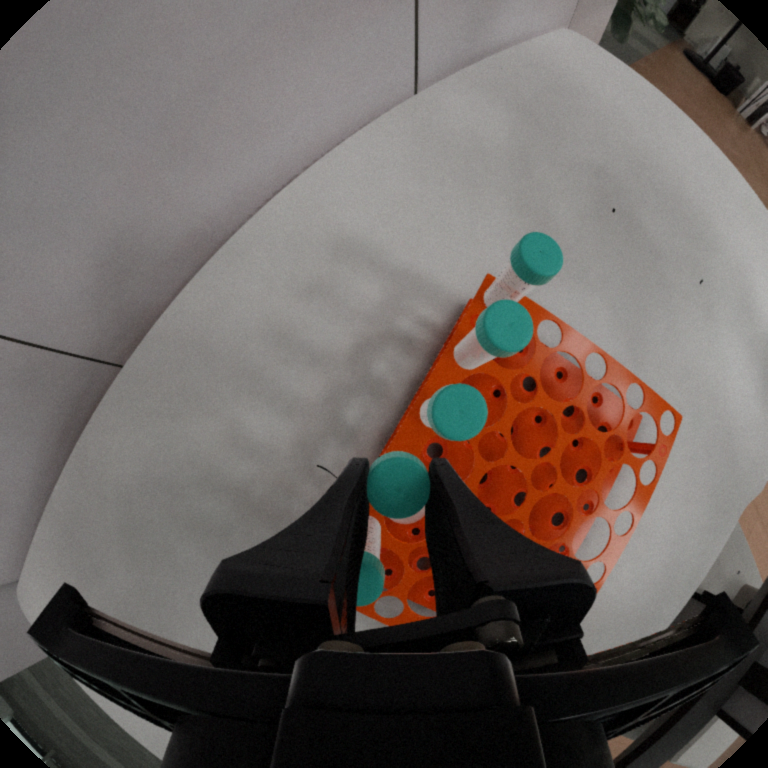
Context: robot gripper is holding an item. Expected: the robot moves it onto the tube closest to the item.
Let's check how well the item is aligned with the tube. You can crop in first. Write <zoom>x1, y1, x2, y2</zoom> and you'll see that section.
<zoom>330, 400, 500, 570</zoom>
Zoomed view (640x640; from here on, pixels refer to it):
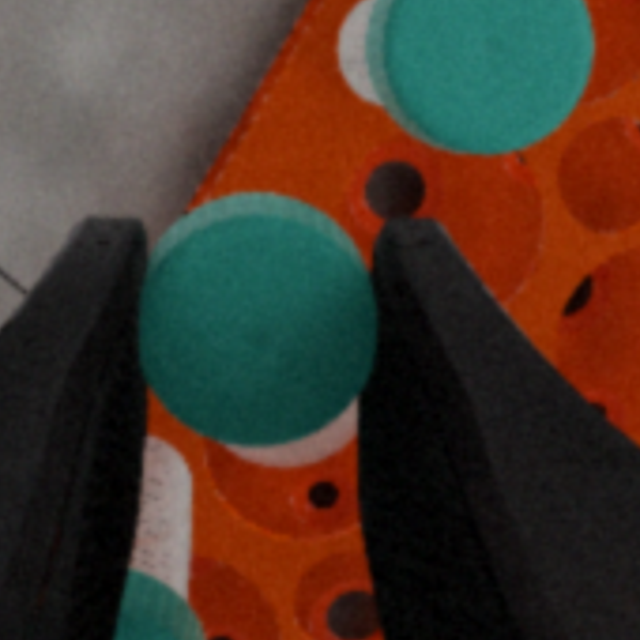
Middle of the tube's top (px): (286, 382)
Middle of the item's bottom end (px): (255, 307)
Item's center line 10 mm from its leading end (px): (257, 334)
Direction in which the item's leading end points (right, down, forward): [0.02, 0.05, 1.00]
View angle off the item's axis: 13 deg
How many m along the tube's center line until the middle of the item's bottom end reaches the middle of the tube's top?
Can't tell exactly from nearly end-on: about 0.000 to 0.007 m. A look from the side would help.
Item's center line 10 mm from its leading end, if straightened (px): (258, 330)
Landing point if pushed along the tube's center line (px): (254, 301)
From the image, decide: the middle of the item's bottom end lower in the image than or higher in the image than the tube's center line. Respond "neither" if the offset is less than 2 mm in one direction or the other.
Higher
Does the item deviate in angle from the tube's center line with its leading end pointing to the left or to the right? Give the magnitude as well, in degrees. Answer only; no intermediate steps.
Right, 1 deg
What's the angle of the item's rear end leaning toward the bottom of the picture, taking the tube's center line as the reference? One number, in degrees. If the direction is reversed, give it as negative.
2
